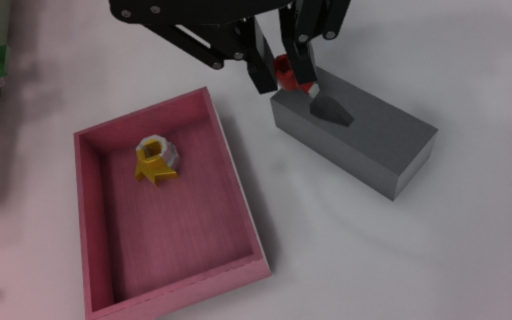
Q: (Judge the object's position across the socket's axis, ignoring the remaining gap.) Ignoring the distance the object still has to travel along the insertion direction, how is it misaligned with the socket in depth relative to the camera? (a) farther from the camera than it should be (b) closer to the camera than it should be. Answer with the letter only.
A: a
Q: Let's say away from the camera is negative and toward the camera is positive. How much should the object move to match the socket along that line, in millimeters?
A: +11.6 mm
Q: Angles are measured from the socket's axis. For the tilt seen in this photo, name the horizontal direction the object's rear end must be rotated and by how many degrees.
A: Right, 7.7°
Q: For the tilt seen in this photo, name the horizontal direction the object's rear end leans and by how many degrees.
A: Left, 7.7°
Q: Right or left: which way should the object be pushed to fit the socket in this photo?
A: It should be pushed to the right.
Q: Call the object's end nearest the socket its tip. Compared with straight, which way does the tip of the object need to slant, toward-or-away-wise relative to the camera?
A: Toward the camera
